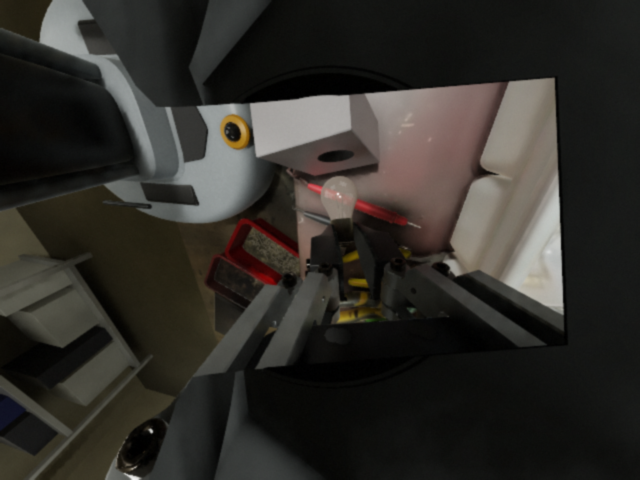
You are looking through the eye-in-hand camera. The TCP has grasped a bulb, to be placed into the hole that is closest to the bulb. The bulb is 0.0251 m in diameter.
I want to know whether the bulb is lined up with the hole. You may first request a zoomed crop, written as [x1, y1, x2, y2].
[290, 110, 440, 260]
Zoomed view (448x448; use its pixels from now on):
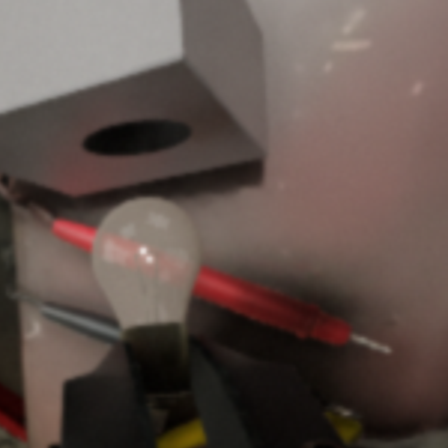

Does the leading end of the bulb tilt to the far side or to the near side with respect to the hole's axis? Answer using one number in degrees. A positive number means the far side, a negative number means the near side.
8

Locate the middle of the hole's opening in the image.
[136, 139]

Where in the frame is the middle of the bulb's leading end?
[141, 200]

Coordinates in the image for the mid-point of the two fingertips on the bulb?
[154, 347]

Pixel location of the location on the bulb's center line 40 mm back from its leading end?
[157, 374]

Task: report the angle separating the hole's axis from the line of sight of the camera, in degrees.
74 degrees

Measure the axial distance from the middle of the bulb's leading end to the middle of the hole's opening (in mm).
15.0 mm

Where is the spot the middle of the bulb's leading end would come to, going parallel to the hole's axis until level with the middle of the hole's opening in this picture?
[136, 132]

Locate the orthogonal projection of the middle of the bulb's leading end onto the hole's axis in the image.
[141, 205]

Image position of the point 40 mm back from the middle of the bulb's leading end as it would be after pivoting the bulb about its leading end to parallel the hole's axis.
[154, 374]
